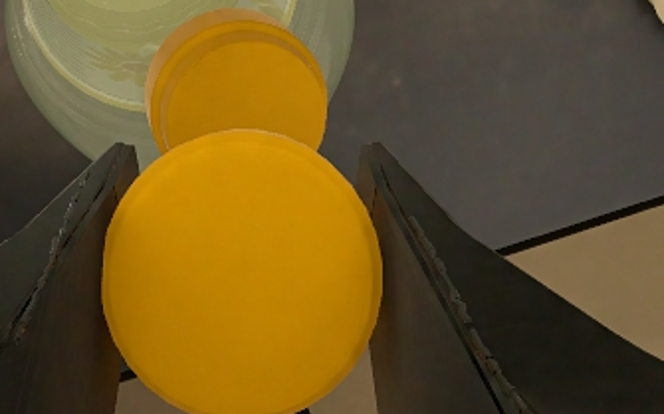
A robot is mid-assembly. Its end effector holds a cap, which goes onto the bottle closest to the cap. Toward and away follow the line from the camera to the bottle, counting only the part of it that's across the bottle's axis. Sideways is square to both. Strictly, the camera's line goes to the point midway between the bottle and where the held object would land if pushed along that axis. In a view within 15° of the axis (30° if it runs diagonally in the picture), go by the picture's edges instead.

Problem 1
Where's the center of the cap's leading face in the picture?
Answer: (244, 257)
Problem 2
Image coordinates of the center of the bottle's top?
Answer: (248, 121)
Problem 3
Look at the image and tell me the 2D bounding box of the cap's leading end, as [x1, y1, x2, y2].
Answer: [118, 129, 371, 391]
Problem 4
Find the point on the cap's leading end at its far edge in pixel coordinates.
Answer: (302, 377)
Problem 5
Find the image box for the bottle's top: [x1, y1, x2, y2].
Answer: [166, 41, 326, 199]
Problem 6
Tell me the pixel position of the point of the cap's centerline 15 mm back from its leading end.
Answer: (240, 276)
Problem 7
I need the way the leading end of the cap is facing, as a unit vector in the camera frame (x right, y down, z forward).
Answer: [0.03, 0.15, 0.99]
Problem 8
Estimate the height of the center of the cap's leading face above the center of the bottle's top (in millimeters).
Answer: 36.1 mm
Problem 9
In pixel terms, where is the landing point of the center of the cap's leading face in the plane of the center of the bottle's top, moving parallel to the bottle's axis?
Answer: (202, 158)
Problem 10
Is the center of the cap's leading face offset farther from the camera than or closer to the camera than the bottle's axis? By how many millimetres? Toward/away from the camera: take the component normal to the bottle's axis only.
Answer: Farther, 2.0 mm
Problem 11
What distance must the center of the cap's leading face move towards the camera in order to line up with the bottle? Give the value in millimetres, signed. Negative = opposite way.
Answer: 2.0
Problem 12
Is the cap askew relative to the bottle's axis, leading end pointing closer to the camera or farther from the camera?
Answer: Farther
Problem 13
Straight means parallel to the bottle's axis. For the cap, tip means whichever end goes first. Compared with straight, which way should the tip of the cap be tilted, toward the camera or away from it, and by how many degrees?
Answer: Toward the camera, 22°
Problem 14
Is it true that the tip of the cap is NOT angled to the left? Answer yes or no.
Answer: yes
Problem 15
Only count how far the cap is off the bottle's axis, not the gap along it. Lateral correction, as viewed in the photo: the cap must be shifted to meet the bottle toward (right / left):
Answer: Right
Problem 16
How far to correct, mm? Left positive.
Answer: -9.5 mm
